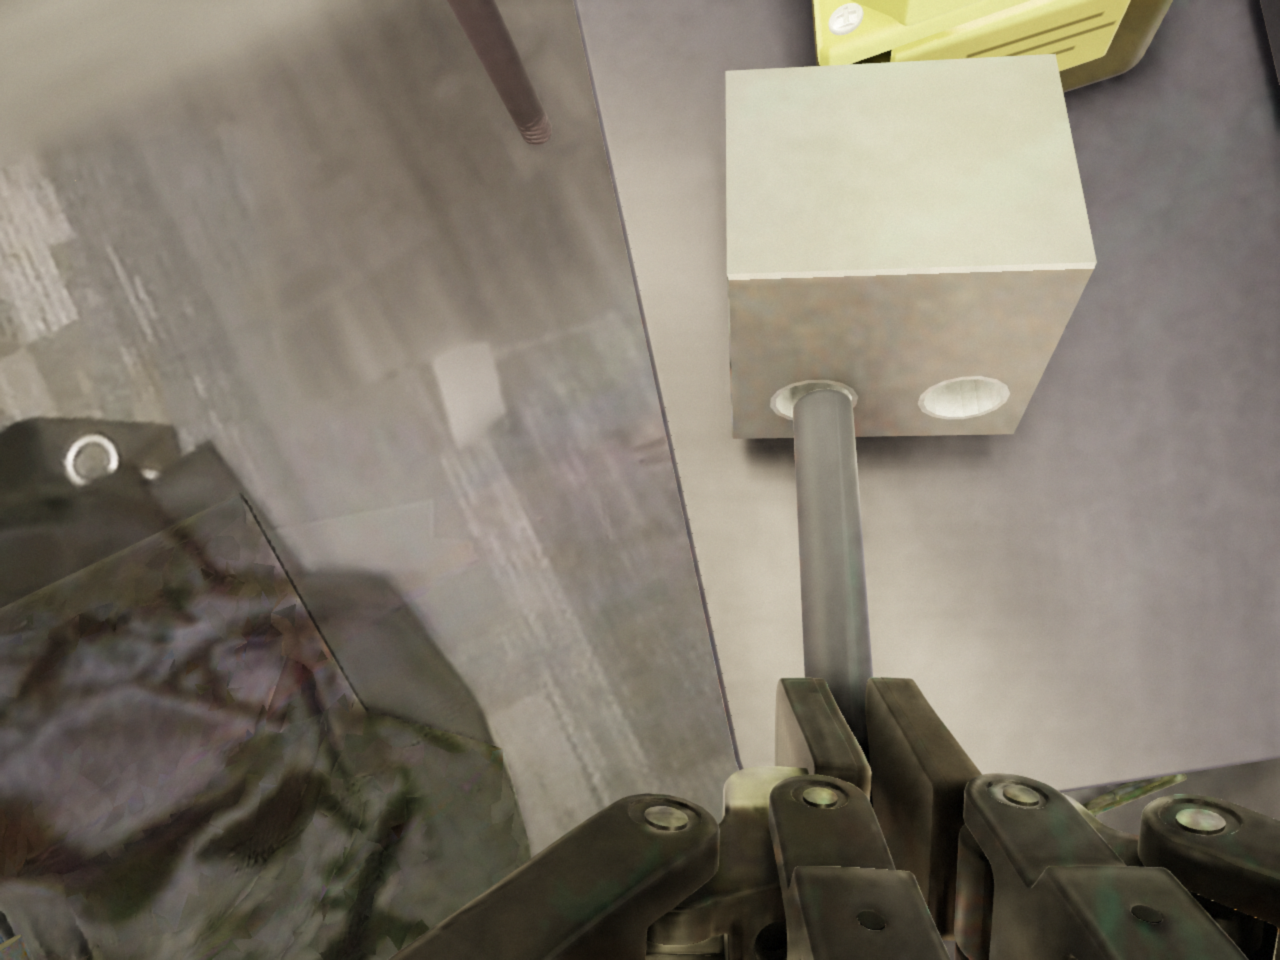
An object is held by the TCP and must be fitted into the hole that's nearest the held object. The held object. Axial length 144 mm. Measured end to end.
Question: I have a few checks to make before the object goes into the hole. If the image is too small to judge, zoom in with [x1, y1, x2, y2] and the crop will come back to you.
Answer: [690, 320, 940, 570]
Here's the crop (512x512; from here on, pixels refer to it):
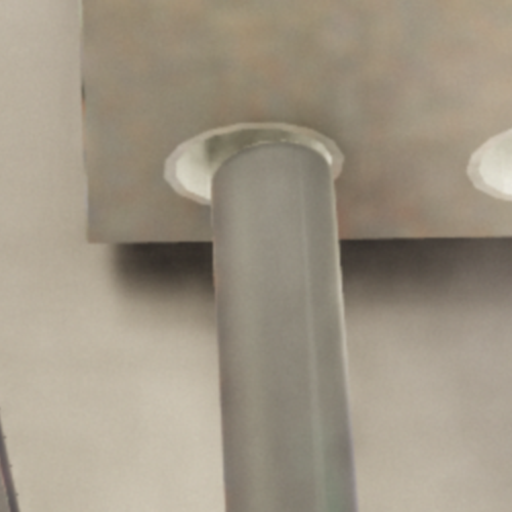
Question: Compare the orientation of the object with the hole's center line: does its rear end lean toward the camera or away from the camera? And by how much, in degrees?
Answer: Toward, 1 degree
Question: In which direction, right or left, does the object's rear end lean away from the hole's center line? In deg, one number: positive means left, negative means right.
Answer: -1
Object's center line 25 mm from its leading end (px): (287, 406)
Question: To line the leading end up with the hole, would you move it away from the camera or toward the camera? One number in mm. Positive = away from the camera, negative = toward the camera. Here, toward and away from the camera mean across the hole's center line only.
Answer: 1.7
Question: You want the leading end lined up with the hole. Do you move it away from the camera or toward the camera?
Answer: Away
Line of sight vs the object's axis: 59 degrees
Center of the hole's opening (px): (253, 167)
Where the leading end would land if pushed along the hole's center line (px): (271, 157)
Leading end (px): (271, 162)
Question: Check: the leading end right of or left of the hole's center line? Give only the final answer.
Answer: Right
